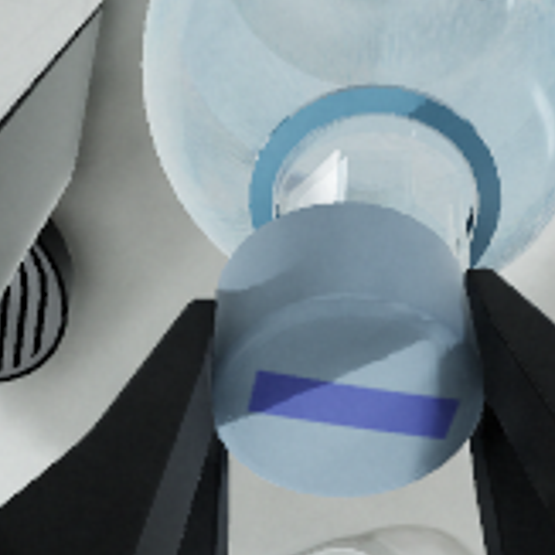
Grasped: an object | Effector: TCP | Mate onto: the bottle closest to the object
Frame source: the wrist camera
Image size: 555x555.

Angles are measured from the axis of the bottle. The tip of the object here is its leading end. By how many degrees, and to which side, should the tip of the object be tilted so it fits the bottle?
4° to the right
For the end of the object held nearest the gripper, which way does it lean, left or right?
right
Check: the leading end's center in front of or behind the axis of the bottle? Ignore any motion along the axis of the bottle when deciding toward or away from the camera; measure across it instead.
behind
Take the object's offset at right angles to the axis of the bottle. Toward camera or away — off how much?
2.4 mm away from the camera.
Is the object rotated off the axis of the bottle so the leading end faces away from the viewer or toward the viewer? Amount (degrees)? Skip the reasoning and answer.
toward, 2°
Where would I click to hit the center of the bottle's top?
(374, 283)
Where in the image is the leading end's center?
(341, 309)
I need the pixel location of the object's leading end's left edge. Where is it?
(214, 309)
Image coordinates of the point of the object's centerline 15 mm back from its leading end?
(347, 395)
